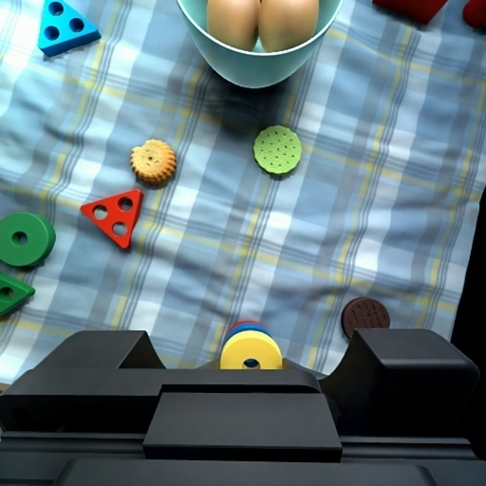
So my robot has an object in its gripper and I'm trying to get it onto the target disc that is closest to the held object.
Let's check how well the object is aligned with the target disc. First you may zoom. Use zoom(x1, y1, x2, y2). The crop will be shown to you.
zoom(160, 260, 300, 400)
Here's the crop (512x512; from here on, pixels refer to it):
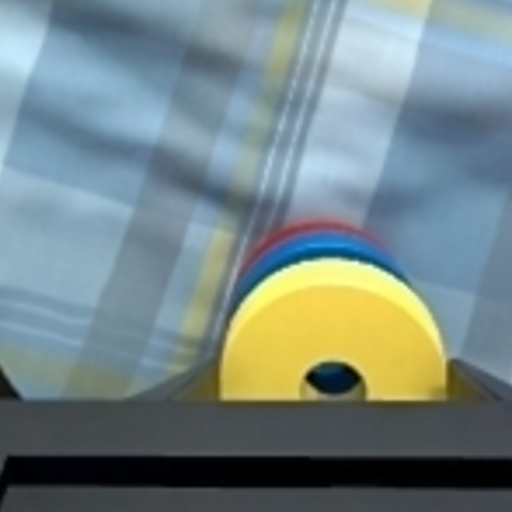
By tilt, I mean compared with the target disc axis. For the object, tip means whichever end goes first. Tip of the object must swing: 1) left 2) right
1
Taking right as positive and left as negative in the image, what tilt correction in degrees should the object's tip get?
-5°
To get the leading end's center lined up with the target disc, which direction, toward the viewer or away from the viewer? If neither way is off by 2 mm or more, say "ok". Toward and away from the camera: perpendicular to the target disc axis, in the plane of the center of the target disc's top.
Away
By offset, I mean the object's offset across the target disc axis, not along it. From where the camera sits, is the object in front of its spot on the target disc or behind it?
in front
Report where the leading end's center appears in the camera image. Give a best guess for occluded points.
[333, 364]
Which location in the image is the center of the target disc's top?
[326, 344]
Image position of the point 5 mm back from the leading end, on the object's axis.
[333, 381]
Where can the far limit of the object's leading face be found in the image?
[350, 468]
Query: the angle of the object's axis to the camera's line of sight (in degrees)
34°
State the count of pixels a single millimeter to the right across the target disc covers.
4.5
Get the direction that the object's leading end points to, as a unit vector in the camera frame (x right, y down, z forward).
[0.03, -0.08, 1.00]
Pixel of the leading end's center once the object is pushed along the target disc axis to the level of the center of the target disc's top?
[326, 324]
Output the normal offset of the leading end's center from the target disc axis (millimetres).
4 mm
